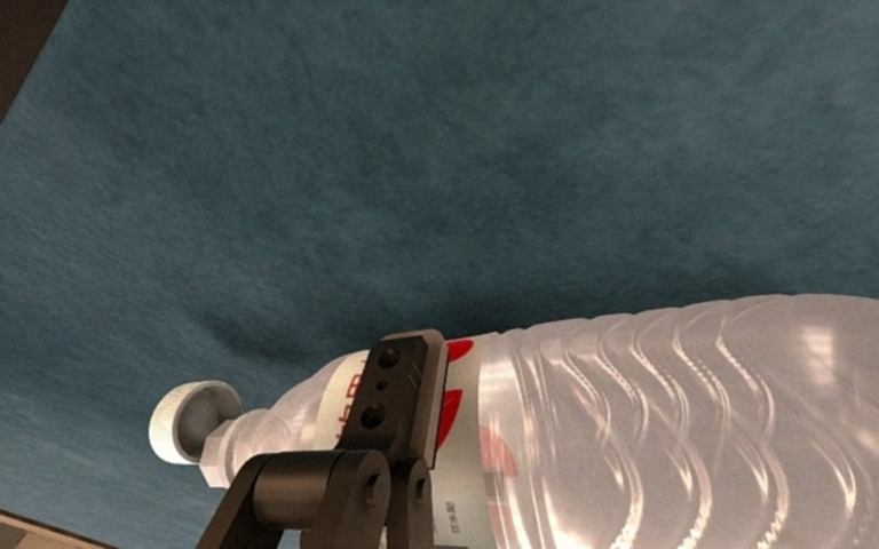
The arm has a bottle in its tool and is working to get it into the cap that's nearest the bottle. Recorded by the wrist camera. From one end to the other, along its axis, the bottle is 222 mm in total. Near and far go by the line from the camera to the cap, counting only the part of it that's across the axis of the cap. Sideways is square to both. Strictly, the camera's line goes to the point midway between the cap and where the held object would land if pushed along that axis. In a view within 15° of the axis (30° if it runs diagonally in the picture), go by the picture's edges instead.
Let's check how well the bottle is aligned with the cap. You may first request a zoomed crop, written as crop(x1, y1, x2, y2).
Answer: crop(80, 299, 330, 549)
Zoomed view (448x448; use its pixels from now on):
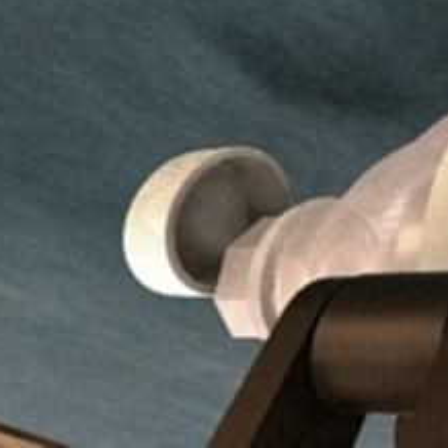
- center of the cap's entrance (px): (233,218)
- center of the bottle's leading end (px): (266,276)
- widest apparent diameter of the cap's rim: 136 px
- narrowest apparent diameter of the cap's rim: 103 px
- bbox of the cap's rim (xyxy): [173, 155, 284, 286]
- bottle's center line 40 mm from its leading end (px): (408,270)
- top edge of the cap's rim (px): (246,155)
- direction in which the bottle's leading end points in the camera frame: [-0.93, 0.18, 0.31]
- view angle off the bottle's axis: 42°
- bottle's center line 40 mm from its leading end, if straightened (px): (409,276)
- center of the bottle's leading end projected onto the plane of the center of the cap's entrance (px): (259,276)
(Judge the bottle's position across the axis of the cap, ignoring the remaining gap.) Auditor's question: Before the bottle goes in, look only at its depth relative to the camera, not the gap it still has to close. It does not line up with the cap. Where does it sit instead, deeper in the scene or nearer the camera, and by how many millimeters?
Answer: Deeper in the scene, 9.7 mm
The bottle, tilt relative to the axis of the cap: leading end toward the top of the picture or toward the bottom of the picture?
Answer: down
